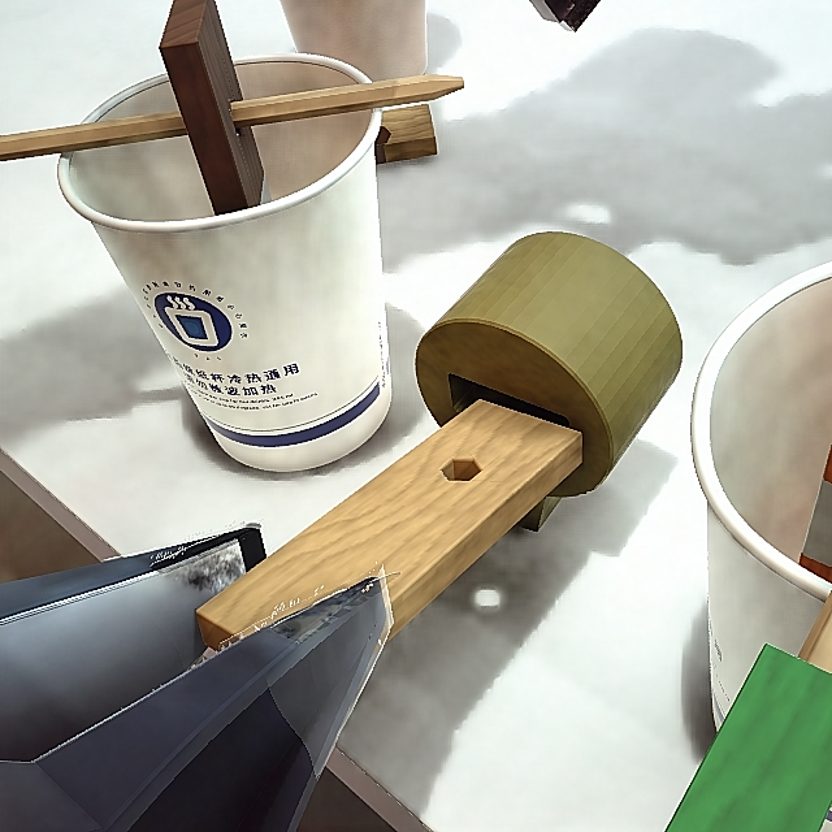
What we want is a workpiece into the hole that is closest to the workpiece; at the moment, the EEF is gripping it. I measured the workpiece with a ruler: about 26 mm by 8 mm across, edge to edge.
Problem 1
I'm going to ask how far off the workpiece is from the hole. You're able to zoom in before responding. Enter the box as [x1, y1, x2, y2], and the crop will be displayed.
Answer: [290, 240, 690, 640]
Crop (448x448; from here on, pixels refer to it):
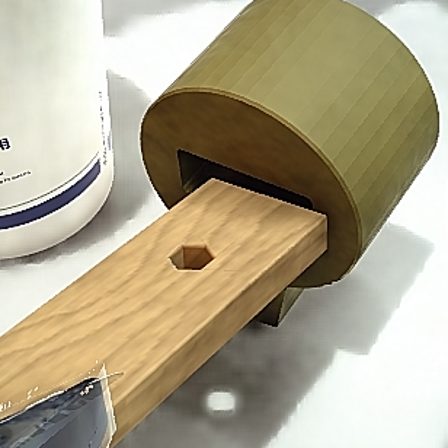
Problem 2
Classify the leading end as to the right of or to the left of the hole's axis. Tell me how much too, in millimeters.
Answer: right, 5.7 mm
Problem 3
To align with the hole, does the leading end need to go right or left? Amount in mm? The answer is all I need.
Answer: left, 5.7 mm
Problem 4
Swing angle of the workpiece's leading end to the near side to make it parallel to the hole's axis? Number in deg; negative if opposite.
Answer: +10
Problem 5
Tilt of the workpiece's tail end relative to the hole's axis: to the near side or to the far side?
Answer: near side
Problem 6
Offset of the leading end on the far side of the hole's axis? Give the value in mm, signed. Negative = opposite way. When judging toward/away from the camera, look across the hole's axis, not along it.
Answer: -2.7
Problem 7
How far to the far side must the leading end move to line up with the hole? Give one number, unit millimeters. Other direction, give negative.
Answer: +2.7
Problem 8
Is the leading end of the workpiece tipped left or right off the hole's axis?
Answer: right
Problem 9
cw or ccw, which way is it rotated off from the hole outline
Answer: ccw
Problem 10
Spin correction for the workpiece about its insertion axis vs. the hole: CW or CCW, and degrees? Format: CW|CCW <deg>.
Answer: CW 6
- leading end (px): (268, 212)
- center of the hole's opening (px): (243, 194)
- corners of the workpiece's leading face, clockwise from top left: (211, 175), (328, 213), (328, 250), (213, 210)
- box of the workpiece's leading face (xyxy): [211, 175, 328, 250]
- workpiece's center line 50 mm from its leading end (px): (94, 356)
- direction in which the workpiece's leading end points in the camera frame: [0.63, -0.45, 0.63]
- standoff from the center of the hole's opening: 1.5 mm
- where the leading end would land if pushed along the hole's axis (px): (272, 207)
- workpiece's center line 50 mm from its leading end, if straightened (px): (113, 407)
